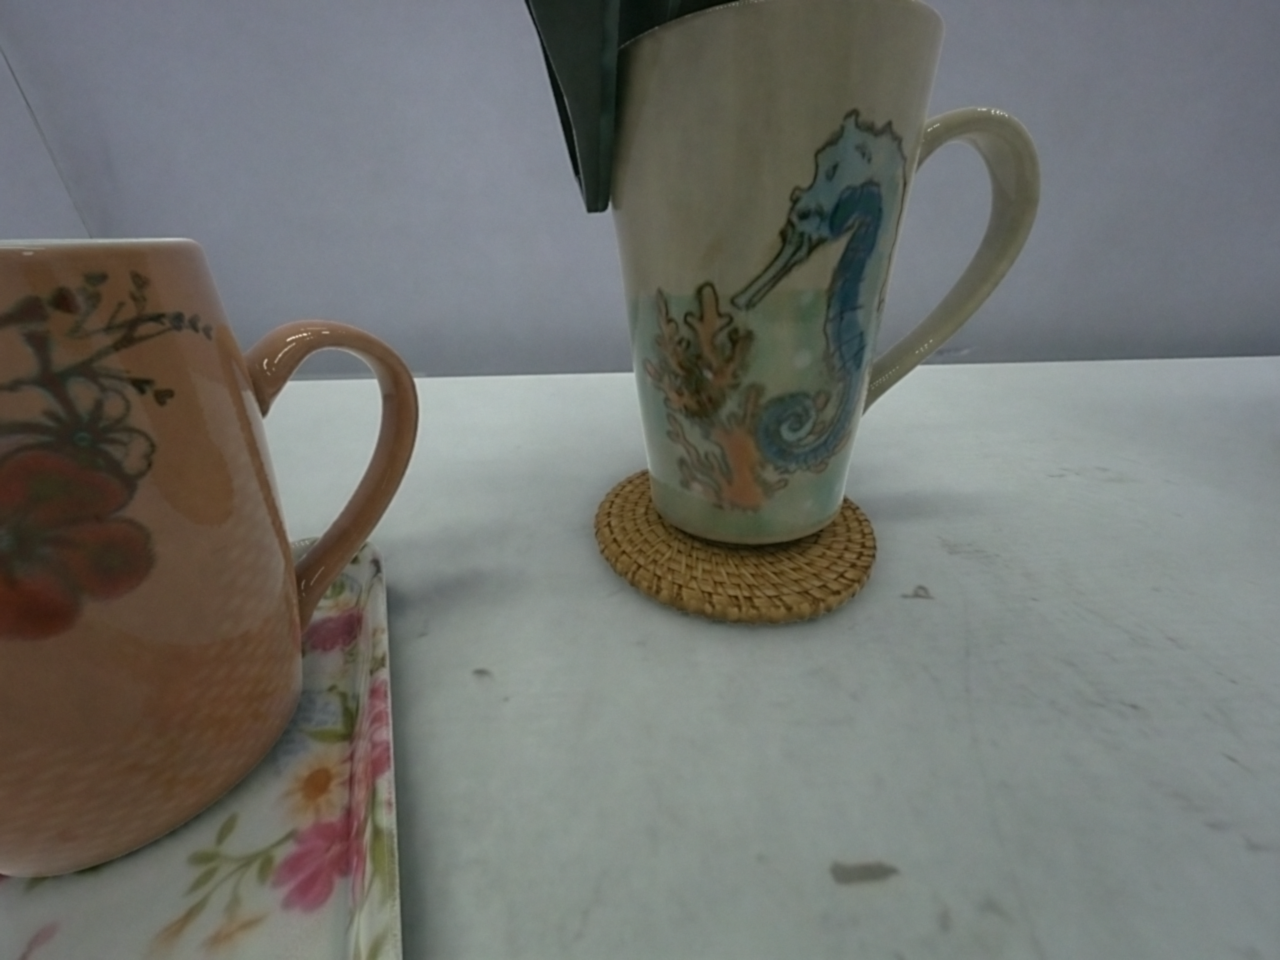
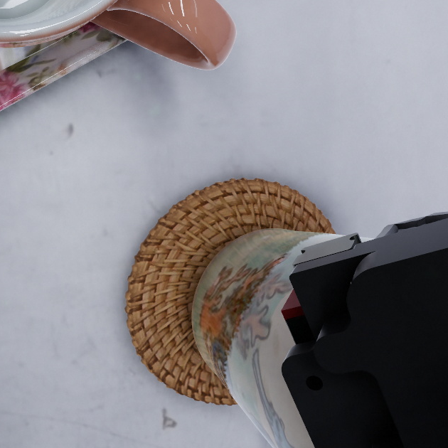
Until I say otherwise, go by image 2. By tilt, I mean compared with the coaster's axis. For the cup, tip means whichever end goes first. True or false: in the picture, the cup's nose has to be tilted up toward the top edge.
True
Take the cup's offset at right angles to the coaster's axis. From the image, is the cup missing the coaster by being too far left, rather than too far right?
No
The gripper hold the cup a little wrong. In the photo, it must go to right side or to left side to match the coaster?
Left side
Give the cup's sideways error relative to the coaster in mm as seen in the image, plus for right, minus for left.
+10.3 mm
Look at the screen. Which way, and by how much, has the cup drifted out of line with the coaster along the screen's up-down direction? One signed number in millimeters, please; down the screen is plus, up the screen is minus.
+4.9 mm
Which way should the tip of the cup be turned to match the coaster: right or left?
Right
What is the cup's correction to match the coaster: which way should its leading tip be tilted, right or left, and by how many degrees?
Right, 2 degrees
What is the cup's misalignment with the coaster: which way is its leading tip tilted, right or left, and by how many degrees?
Left, 2 degrees
